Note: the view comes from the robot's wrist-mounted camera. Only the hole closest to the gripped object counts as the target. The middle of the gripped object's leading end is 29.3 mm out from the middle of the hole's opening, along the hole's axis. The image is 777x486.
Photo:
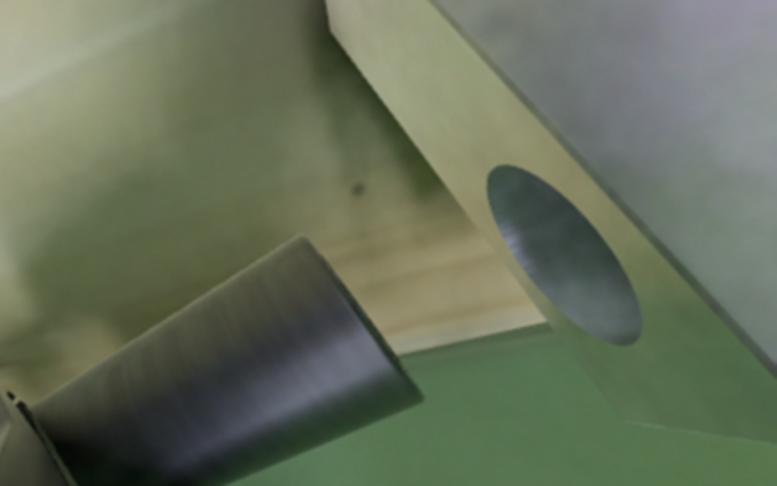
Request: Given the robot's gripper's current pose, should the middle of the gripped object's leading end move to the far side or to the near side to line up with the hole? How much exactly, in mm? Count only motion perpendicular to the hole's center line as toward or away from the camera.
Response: 13.5 mm to the far side

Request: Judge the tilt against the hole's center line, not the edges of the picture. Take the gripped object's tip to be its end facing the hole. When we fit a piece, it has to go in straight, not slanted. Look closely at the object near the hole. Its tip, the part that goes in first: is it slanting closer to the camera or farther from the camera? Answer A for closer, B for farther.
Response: A

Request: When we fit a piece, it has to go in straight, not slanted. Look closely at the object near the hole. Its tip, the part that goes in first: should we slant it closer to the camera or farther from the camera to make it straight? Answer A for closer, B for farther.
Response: B

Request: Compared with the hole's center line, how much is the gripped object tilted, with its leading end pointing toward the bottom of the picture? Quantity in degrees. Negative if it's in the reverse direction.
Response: -6.7

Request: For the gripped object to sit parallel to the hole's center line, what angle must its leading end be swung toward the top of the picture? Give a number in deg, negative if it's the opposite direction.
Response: -6.7
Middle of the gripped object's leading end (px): (361, 309)
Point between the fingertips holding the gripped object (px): (42, 444)
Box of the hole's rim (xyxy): [486, 164, 642, 345]
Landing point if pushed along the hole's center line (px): (578, 223)
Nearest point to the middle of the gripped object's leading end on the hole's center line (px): (366, 323)
